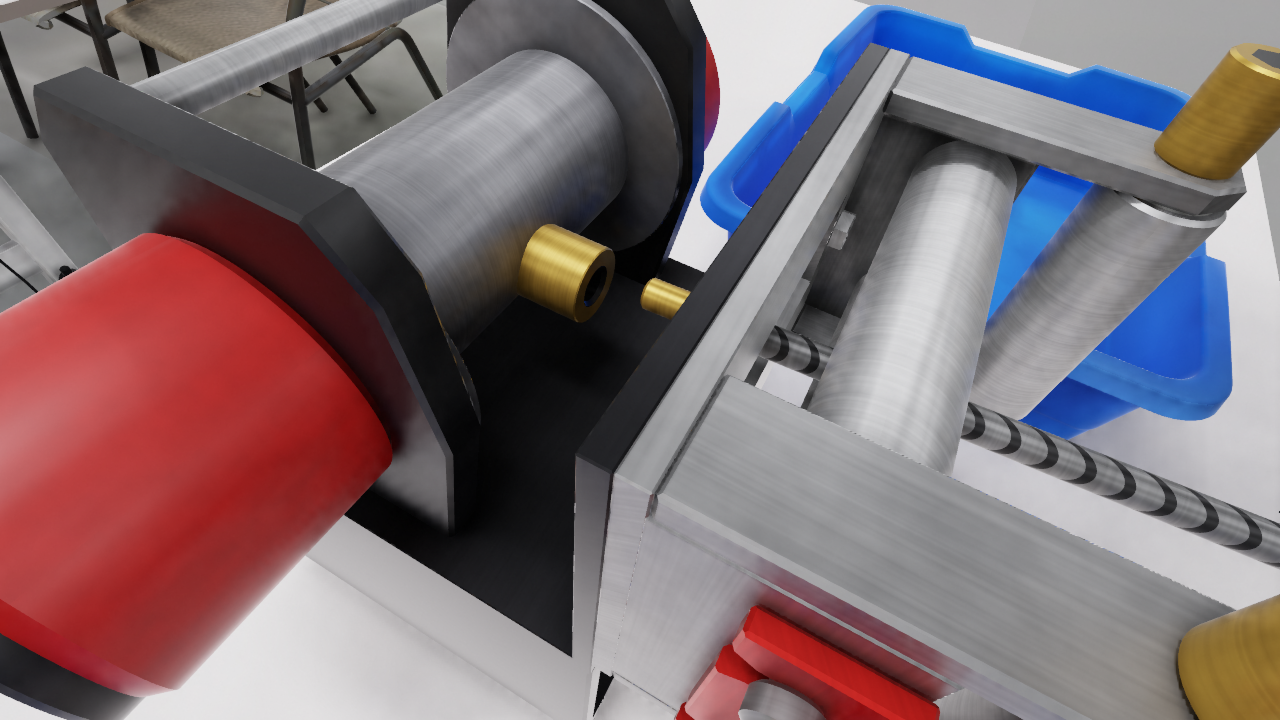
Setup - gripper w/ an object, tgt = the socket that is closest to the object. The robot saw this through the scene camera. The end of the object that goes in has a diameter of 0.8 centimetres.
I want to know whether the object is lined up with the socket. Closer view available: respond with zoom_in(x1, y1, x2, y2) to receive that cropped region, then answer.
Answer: zoom_in(580, 210, 690, 320)
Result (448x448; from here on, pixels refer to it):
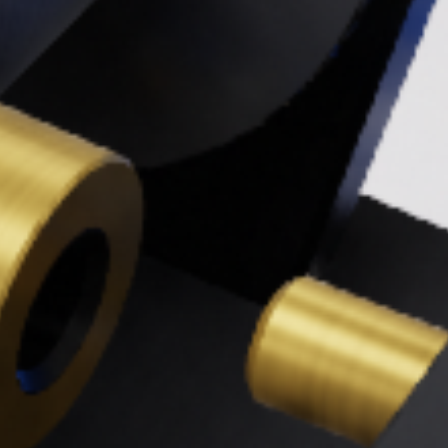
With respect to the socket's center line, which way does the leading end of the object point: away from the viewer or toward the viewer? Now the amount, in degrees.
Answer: 1° away
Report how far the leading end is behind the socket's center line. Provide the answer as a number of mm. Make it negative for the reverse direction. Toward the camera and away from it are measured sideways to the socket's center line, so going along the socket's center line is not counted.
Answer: 0.0
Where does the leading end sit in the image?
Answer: (270, 334)
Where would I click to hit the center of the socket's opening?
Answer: (63, 310)
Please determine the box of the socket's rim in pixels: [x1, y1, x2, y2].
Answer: [22, 238, 102, 381]
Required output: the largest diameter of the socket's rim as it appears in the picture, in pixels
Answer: 152
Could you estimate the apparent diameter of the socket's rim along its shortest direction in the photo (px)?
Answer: 53
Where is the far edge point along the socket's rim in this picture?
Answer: (87, 320)
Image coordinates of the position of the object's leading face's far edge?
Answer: (287, 343)
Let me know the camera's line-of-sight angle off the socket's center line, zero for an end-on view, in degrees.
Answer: 70
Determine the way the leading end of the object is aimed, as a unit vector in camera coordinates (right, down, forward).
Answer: [-0.89, -0.39, 0.26]
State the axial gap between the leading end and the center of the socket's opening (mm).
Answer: 12.6
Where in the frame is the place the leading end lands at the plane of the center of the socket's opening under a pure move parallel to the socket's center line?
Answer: (89, 252)
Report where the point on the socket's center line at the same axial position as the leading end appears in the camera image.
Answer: (243, 394)
